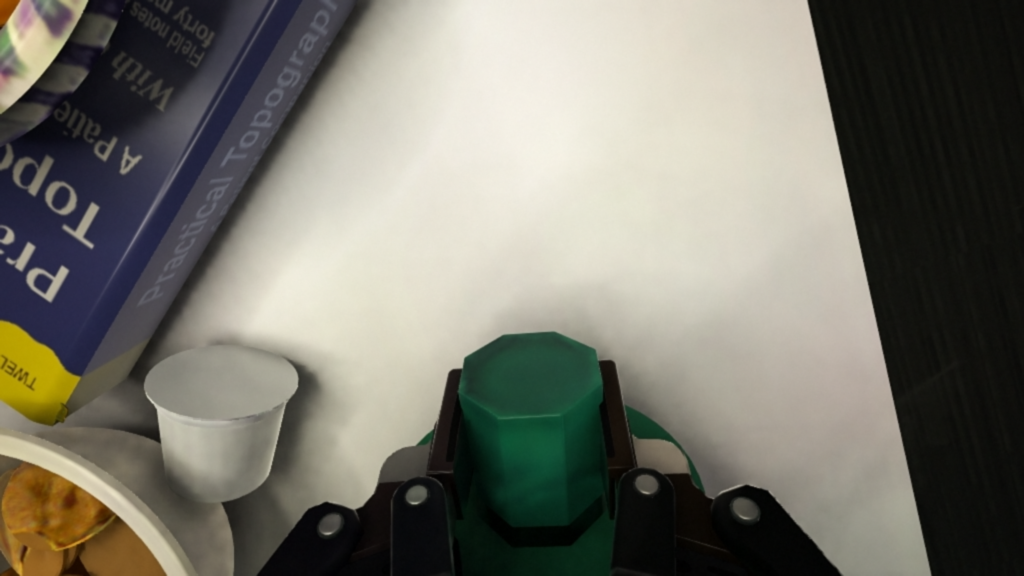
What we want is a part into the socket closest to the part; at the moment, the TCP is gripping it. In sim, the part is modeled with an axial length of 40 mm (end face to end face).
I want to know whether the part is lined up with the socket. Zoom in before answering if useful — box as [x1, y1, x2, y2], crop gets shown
[360, 246, 690, 576]
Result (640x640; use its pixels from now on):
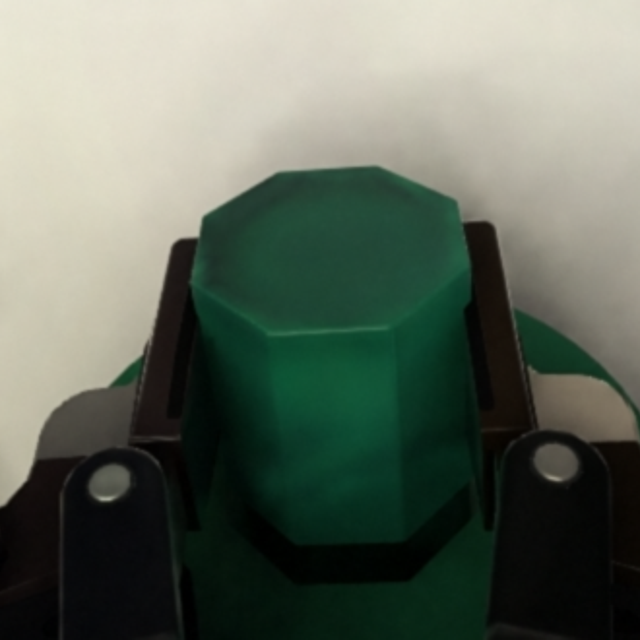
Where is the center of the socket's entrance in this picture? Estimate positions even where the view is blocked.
(348, 472)
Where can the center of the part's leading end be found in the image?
(347, 443)
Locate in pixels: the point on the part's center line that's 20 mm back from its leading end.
(337, 344)
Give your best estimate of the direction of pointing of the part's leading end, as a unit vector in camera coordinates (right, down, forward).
[0.10, 0.89, 0.45]
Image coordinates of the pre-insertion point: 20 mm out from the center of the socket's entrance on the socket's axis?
(337, 375)
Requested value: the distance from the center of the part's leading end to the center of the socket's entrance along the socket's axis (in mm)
3.0
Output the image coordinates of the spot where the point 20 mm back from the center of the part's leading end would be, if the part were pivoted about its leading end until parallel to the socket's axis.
(336, 346)
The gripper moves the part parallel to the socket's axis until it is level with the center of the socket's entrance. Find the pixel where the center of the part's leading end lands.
(349, 457)
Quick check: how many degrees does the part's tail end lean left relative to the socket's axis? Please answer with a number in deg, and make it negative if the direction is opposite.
0
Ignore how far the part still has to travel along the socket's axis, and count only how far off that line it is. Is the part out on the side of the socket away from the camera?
Yes
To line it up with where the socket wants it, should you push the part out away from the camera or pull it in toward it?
Pull in
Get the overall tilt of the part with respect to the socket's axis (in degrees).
1
